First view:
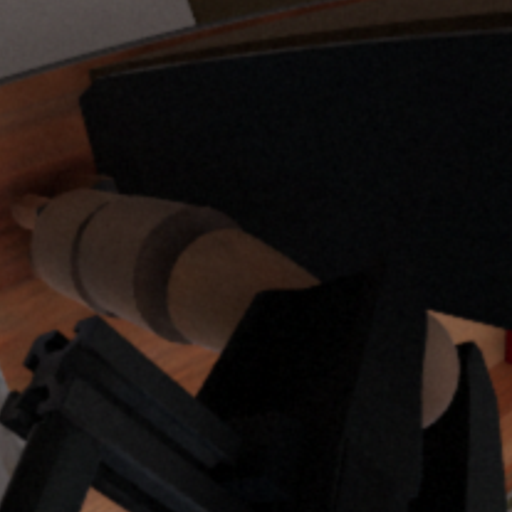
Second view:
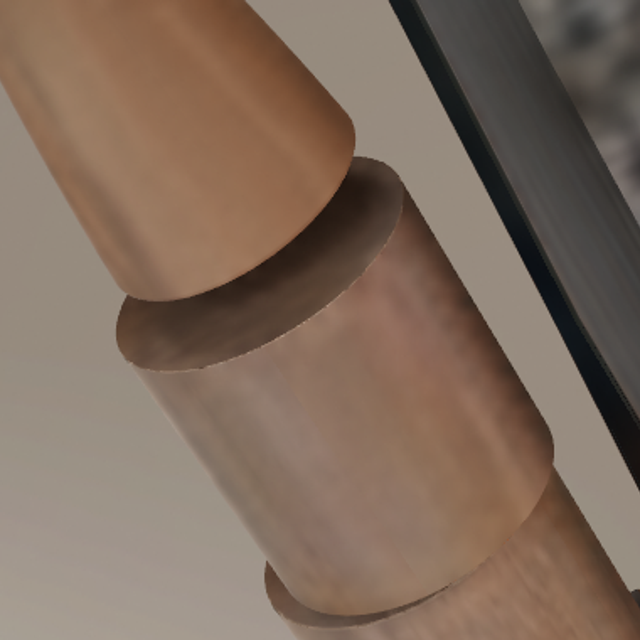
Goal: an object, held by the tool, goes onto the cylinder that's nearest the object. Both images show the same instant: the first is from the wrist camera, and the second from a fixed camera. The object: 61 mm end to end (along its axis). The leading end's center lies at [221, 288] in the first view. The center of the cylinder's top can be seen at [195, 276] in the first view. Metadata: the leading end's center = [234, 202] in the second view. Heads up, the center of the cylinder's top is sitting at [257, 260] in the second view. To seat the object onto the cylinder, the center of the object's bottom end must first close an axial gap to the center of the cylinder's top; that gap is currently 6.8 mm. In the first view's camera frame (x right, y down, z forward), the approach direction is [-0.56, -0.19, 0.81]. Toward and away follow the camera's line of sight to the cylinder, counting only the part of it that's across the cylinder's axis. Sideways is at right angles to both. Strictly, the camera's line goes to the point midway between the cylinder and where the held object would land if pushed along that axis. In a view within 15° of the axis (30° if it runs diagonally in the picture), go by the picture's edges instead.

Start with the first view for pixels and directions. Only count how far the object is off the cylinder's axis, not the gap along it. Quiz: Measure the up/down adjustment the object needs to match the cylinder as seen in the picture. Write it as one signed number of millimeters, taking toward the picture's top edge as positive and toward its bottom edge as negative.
+1 mm
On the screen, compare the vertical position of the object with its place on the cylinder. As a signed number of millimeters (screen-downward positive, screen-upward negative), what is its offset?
+1 mm
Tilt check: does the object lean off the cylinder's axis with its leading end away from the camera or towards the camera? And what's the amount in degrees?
Away, 1°
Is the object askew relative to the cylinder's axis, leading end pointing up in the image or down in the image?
Up
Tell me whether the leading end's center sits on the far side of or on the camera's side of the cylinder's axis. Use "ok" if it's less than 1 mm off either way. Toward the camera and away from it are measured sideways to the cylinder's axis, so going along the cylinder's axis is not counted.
Far side
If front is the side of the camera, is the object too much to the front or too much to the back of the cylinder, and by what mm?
Too much to the back, 2 mm.
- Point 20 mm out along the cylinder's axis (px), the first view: [249, 294]
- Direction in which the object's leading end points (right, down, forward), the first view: [-0.53, -0.25, 0.81]
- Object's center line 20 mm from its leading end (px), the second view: [100, 20]
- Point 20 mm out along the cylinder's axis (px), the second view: [137, 76]
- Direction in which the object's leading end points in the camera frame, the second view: [0.47, 0.66, 0.59]
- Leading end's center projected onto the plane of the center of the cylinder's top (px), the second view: [274, 263]
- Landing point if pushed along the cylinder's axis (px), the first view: [204, 282]
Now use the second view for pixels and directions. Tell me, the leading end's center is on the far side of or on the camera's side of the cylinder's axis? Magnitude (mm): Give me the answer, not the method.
Camera's side, 2 mm
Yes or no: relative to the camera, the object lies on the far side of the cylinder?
No
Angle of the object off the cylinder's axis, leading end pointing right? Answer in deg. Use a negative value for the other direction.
+3
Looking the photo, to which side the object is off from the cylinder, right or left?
Right
